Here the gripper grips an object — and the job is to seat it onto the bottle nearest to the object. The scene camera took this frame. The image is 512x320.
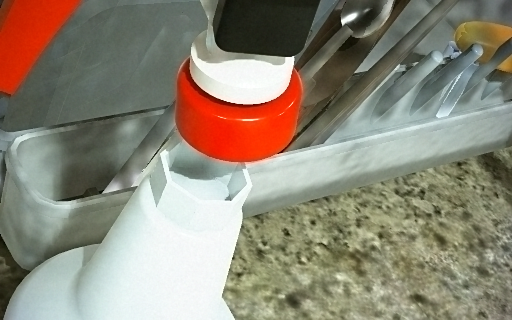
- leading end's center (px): (235, 118)
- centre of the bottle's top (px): (206, 169)
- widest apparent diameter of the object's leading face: 122 px
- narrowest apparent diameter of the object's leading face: 83 px
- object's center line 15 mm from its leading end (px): (240, 76)
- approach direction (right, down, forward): [-0.34, 0.68, 0.65]
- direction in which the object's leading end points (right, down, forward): [-0.10, 0.69, 0.71]
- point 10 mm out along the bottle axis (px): (217, 145)
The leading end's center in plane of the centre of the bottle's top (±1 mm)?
no
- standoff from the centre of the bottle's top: 20.3 mm
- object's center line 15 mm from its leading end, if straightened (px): (254, 77)
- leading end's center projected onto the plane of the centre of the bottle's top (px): (212, 169)
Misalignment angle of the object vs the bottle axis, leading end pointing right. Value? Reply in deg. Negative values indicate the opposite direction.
12.8
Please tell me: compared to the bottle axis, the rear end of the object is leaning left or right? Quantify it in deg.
12.8 degrees left
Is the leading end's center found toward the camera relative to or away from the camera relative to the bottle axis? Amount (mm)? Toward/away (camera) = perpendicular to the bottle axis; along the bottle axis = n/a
1.3 mm away
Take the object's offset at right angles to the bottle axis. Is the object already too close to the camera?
No
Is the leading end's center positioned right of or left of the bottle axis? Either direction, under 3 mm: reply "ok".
ok
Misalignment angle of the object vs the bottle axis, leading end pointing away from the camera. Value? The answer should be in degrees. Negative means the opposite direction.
5.8
